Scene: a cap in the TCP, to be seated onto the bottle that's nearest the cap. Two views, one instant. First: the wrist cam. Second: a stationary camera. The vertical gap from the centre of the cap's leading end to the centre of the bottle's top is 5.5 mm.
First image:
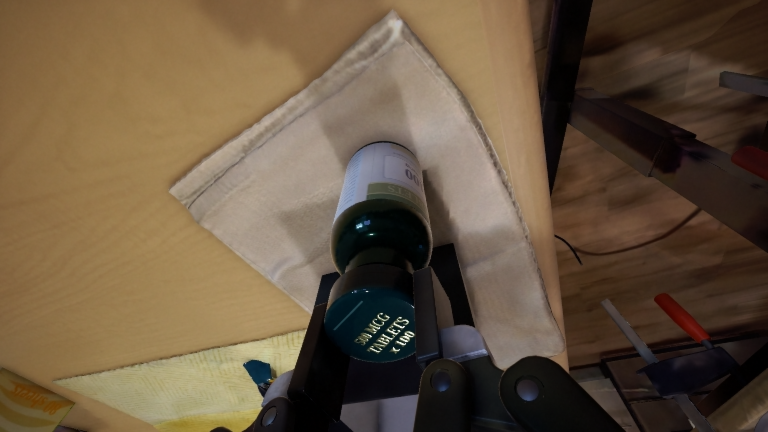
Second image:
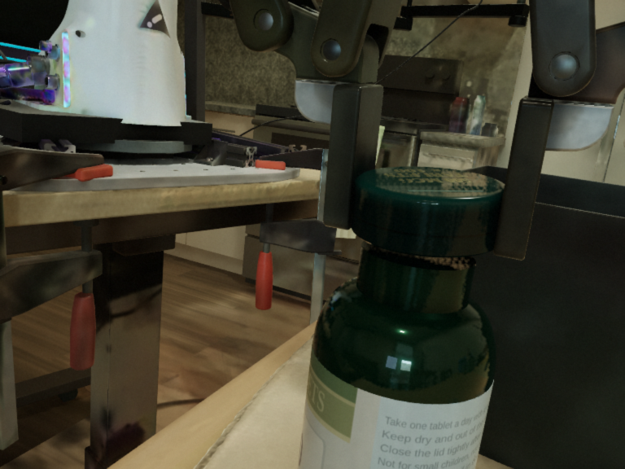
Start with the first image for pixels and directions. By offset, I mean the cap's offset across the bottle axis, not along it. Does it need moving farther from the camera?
No.

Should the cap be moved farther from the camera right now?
No

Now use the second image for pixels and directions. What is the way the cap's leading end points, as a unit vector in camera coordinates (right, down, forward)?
[-0.02, 0.95, 0.32]

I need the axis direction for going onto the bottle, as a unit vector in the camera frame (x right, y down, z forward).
[-0.11, 0.96, 0.24]

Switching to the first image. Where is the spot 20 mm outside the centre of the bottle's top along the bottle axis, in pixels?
[377, 331]

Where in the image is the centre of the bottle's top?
[379, 288]

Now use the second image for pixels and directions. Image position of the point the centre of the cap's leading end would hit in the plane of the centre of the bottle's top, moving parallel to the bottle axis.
[422, 251]

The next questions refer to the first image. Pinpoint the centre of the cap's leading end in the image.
[378, 301]

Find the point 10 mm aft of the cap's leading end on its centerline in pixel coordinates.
[377, 321]

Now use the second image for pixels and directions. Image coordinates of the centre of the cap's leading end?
[425, 231]

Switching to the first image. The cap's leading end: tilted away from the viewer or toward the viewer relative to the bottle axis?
away

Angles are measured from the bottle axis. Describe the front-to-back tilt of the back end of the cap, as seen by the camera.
Leaning toward the camera

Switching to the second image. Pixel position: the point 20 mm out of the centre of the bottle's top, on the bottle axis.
[430, 178]

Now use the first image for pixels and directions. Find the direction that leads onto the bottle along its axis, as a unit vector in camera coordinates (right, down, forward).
[0.02, -0.59, 0.81]

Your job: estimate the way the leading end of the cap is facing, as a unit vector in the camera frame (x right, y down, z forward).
[0.02, -0.49, 0.87]

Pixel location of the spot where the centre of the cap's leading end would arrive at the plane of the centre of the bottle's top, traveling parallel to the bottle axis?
[379, 291]

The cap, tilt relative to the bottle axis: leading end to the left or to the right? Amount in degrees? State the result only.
0°

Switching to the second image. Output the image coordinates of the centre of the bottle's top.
[418, 251]
